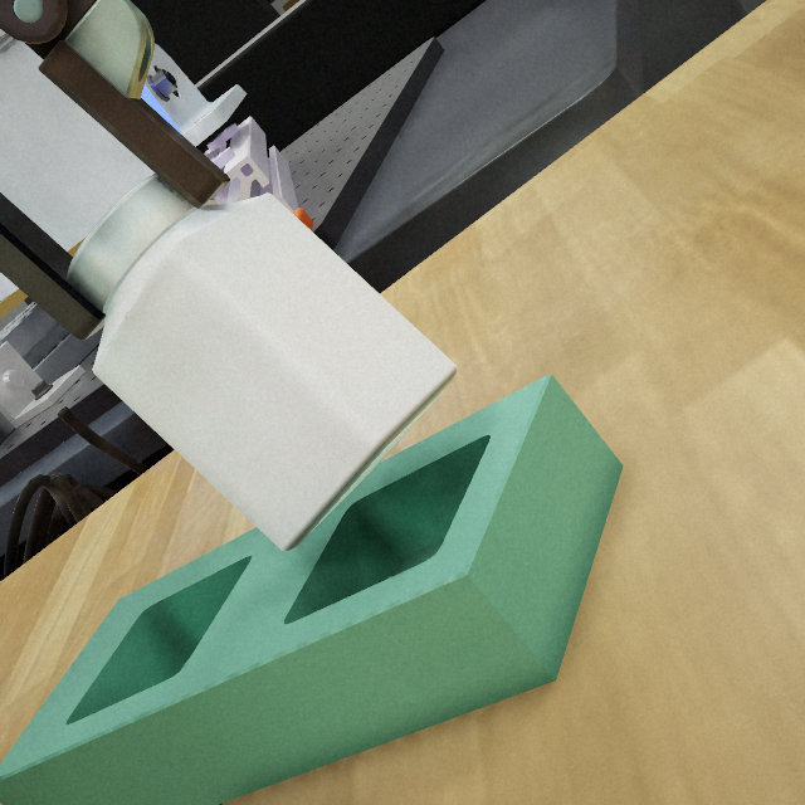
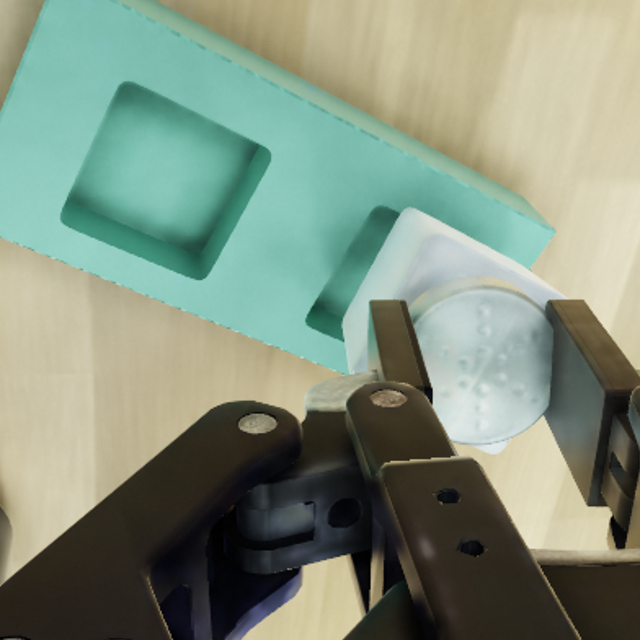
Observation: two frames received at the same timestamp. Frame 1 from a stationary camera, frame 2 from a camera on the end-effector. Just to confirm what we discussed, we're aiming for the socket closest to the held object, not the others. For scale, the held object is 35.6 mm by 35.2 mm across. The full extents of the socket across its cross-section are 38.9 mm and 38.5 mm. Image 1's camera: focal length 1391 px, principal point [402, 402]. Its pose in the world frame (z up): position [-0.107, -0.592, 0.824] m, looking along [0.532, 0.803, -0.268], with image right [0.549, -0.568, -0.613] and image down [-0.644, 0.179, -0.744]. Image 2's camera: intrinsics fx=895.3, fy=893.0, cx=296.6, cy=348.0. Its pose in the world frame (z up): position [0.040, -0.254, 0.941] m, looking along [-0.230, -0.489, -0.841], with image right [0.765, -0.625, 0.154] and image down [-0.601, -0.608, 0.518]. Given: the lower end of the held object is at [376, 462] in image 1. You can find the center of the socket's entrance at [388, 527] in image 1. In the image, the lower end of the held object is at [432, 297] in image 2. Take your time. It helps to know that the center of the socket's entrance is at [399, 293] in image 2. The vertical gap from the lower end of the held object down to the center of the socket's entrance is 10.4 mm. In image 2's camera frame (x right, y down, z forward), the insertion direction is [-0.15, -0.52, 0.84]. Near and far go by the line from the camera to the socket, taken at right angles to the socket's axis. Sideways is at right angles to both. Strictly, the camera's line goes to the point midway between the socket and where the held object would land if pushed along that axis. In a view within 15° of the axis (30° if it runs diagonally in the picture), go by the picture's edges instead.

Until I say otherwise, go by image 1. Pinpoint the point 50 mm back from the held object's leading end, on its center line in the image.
[182, 281]
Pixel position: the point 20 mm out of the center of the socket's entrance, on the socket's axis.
[321, 449]
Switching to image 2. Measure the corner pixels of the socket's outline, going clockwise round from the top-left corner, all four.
[376, 201], [498, 261], [420, 373], [300, 324]
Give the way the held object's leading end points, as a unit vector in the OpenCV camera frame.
[0.01, -0.25, 0.97]
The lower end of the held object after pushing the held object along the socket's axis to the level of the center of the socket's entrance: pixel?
[421, 278]
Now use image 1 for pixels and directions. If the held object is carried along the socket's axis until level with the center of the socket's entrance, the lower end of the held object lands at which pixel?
[410, 502]
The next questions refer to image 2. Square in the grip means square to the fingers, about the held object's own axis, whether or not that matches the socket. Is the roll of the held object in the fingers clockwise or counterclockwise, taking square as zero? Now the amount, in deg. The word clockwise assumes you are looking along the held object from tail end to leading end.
Clockwise, 28°
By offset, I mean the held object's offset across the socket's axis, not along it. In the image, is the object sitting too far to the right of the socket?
Yes
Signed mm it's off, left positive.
-7 mm
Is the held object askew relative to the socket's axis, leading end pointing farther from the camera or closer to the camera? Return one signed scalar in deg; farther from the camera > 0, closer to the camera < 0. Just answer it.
19
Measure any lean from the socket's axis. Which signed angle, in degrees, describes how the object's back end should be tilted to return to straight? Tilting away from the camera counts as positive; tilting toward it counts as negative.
+19°
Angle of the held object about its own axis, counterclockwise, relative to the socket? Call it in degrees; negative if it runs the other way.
1
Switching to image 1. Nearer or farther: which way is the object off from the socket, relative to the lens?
Farther
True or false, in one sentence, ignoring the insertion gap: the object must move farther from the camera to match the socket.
False, it must not move farther from the camera.
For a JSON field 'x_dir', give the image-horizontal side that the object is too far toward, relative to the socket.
right
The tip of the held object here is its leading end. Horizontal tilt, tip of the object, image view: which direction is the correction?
Left
